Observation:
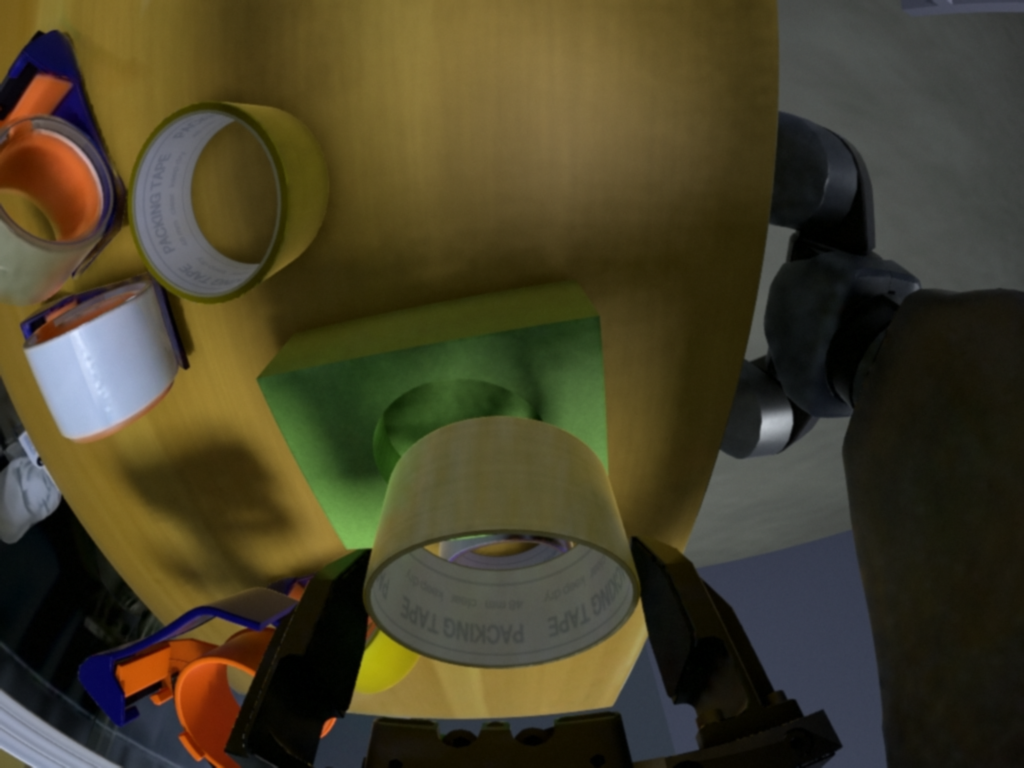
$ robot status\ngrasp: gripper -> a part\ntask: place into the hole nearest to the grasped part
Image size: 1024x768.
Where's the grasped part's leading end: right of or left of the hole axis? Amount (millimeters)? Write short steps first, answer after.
Leading end at (499, 507), hole at (461, 456)
Gap along the axis ≈ 45.4 mm
Pushed straight in, it lands at (495, 433)
Its miss has a component of 34.1 px right
Scale that way ≈ 2.24 px/mm
Offset = 34.1 / 2.24 = 15.2 mm
Final answer: 15.2 mm right
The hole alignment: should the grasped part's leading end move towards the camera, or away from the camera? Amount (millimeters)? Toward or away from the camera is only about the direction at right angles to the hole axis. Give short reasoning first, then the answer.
Leading end at (499, 507), hole at (461, 456)
Gap along the axis ≈ 45.4 mm
Pushed straight in, it lands at (495, 433)
Its miss has a component of 24.3 px towards the camera
Scale that way ≈ 1.76 px/mm
Offset = 24.3 / 1.76 = 13.8 mm
Final answer: 13.8 mm away
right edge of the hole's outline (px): (550, 457)
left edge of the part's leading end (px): (388, 504)
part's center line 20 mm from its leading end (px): (500, 551)
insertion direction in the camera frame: [-0.06, -0.50, 0.86]
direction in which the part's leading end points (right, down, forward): [-0.04, -0.50, 0.87]
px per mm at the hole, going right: 2.2
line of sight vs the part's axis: 46 degrees
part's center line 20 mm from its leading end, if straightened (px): (501, 551)
